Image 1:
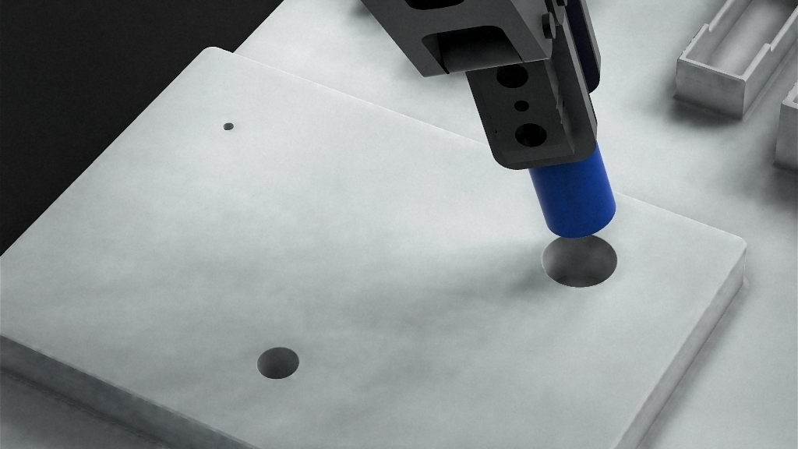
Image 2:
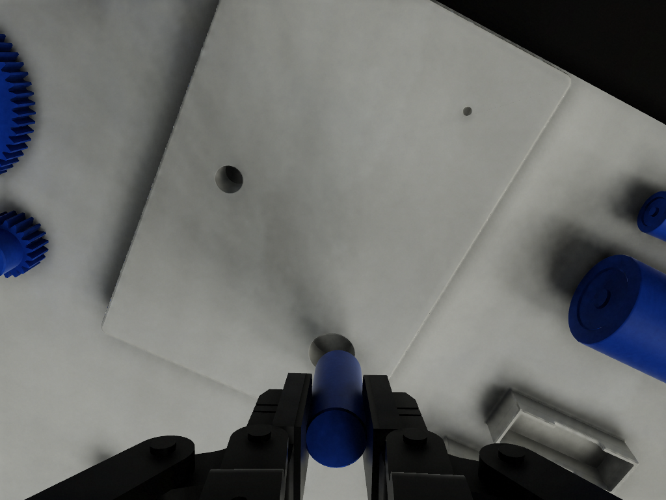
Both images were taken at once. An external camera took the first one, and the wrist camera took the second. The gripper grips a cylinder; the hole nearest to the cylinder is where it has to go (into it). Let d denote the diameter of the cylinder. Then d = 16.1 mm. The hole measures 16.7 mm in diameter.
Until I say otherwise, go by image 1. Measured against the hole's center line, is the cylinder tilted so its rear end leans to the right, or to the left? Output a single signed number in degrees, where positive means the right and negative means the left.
-14

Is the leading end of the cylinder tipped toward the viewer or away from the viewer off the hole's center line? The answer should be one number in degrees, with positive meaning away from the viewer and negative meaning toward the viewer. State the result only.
-2

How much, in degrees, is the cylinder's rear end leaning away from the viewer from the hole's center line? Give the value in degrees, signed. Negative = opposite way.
2

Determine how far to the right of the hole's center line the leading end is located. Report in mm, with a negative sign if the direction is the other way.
0

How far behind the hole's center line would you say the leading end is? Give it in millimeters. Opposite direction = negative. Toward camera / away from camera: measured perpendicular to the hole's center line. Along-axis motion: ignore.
3

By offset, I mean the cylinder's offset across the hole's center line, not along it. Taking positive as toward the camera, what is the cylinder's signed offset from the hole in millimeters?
-3 mm
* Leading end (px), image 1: (581, 214)
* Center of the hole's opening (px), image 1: (579, 259)
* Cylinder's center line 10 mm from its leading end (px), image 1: (570, 181)
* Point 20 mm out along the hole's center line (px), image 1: (580, 196)
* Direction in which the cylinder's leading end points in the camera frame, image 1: [0.28, 0.71, 0.65]
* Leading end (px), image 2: (338, 372)
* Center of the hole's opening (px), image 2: (331, 353)
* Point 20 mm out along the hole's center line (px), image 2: (328, 385)
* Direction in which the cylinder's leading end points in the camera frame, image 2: [0.02, -0.11, 0.99]
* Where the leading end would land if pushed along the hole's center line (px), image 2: (339, 354)
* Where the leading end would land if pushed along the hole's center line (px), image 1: (580, 250)
